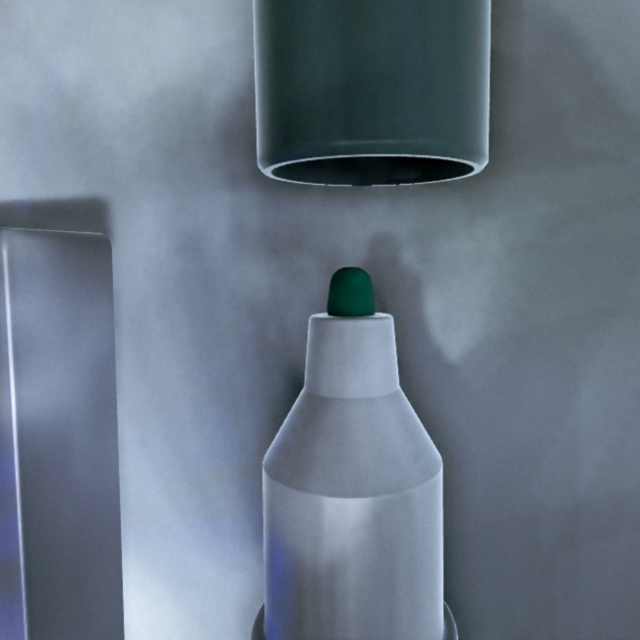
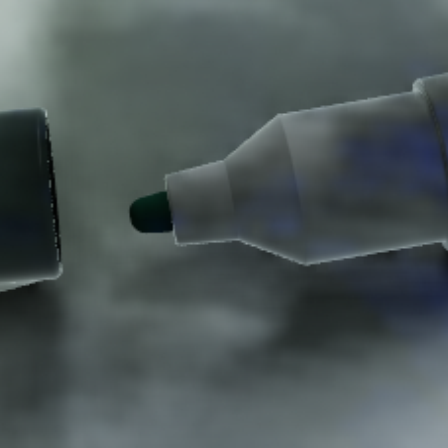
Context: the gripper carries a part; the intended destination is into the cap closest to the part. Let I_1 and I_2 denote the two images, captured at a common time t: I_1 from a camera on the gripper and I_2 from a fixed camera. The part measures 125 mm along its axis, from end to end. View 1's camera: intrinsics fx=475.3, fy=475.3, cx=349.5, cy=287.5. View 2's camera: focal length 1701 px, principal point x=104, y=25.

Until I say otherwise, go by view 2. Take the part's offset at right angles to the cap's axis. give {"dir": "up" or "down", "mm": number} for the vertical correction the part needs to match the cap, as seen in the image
{"dir": "up", "mm": 3.3}
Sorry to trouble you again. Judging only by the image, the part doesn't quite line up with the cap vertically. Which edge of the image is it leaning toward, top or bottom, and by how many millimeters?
Bottom, 3.3 mm
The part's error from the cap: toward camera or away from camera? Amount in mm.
Toward camera, 0.8 mm.
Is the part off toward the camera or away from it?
toward
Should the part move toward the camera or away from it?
away
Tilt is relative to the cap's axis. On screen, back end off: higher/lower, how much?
Higher, 4°
